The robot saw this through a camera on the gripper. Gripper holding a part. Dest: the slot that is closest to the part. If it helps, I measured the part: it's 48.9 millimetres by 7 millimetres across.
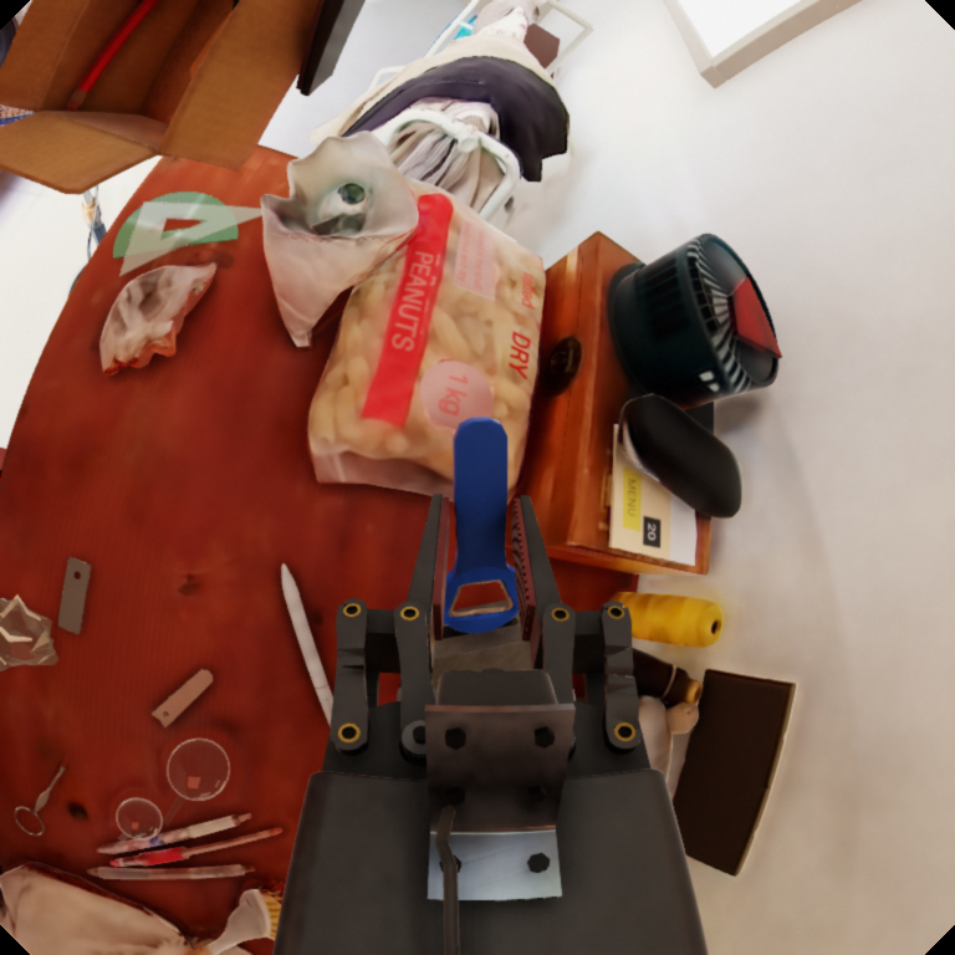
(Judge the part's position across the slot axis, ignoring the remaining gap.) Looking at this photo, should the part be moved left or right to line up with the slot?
It should be moved left.

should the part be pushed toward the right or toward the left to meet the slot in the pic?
toward the left

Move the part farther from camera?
Yes

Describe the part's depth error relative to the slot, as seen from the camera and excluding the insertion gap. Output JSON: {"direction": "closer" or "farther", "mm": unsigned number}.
{"direction": "closer", "mm": 10.0}

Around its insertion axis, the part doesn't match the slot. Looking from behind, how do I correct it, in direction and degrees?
Counter-clockwise by 5.9°

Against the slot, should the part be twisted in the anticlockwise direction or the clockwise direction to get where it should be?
anticlockwise

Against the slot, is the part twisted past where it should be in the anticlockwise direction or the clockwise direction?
clockwise

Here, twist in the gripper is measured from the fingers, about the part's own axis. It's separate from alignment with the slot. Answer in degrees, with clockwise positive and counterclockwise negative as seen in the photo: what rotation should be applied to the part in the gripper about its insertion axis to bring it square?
+10.1°
